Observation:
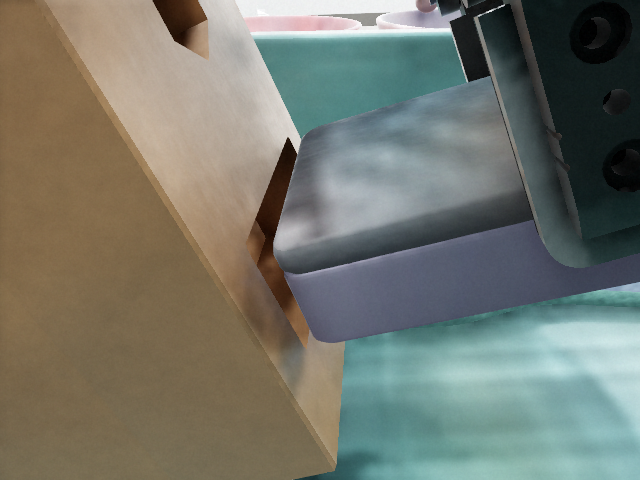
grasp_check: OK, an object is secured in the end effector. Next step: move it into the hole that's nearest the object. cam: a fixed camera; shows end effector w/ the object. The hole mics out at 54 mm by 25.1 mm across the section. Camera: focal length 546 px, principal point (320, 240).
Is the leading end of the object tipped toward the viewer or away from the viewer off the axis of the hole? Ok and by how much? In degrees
Toward, 1 degree
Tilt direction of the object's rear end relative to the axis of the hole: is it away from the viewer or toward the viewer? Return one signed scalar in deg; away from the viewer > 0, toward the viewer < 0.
1
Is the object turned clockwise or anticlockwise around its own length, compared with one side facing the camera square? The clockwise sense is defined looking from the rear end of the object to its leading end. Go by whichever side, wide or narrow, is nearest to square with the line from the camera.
Anticlockwise
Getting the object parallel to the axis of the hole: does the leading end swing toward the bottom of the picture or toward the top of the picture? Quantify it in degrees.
Down, 5 degrees
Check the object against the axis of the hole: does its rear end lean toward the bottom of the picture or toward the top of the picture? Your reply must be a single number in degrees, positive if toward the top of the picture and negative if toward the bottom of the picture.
-5
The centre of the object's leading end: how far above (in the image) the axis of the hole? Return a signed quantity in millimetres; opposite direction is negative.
-0.4
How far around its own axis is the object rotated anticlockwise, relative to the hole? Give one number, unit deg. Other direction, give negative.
3
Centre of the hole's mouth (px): (295, 227)
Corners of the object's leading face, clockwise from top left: (300, 132), (330, 209), (312, 345), (266, 251)
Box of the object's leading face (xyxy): [266, 132, 330, 345]
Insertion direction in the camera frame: [-0.91, 0.31, 0.28]
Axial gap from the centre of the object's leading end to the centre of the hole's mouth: 2.8 mm
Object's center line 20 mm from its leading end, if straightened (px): (392, 195)
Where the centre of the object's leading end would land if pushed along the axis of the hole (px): (294, 229)
